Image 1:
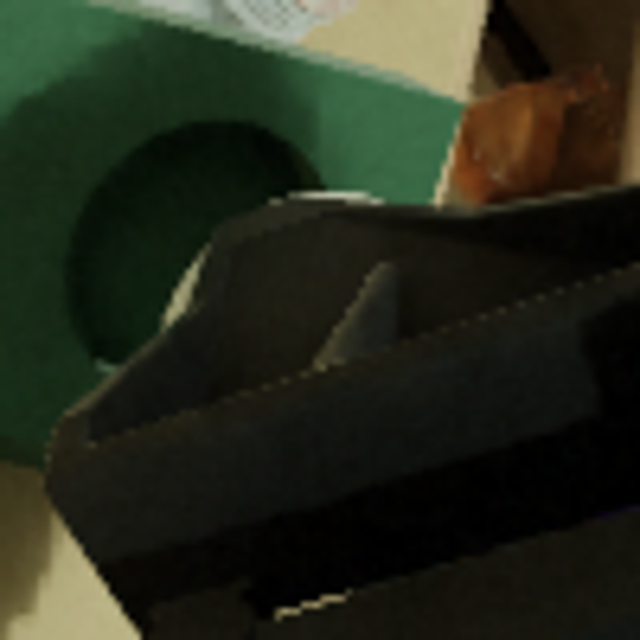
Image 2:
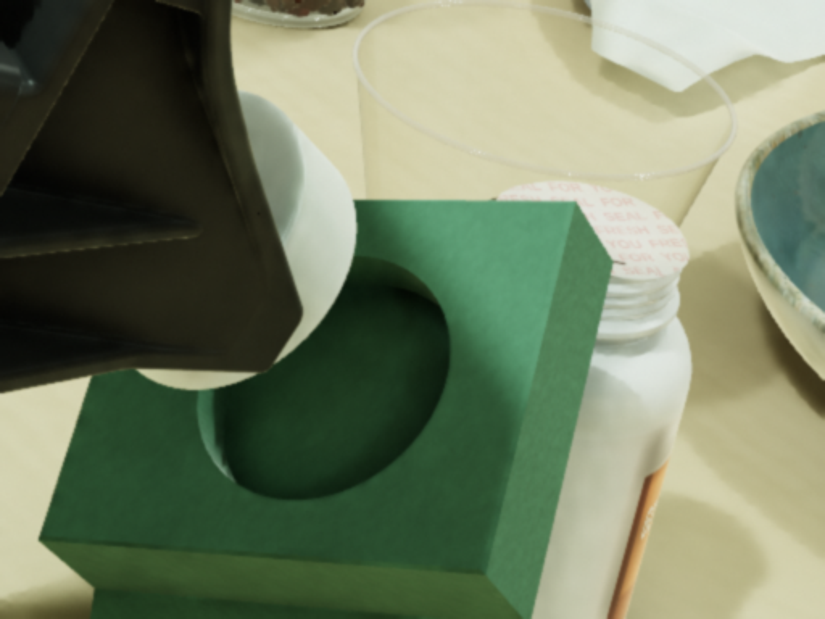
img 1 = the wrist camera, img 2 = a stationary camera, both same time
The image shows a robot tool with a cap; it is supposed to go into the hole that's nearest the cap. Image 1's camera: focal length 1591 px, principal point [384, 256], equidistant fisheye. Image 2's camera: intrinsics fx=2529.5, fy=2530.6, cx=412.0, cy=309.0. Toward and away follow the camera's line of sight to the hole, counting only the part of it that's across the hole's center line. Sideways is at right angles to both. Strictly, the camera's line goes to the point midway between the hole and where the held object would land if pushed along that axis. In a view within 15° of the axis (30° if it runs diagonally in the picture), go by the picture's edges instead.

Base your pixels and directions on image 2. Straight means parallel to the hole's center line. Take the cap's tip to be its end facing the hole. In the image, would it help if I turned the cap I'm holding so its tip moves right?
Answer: No
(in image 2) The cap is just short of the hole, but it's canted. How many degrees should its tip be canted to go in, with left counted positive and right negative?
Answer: +3°
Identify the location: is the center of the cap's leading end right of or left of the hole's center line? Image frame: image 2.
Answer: Right
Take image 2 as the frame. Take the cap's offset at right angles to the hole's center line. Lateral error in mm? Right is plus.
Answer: 0.6 mm
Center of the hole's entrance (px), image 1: [204, 263]
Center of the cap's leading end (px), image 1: [310, 344]
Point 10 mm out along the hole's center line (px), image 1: [230, 284]
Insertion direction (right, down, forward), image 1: [-0.49, -0.33, 0.81]
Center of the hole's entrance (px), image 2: [321, 375]
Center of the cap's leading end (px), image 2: [231, 263]
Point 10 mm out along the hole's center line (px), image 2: [297, 346]
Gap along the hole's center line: 35.9 mm
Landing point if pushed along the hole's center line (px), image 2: [323, 371]
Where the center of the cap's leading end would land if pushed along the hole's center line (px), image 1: [206, 258]
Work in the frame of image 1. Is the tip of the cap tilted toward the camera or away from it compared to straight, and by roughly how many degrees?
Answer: Away from the camera, 3°
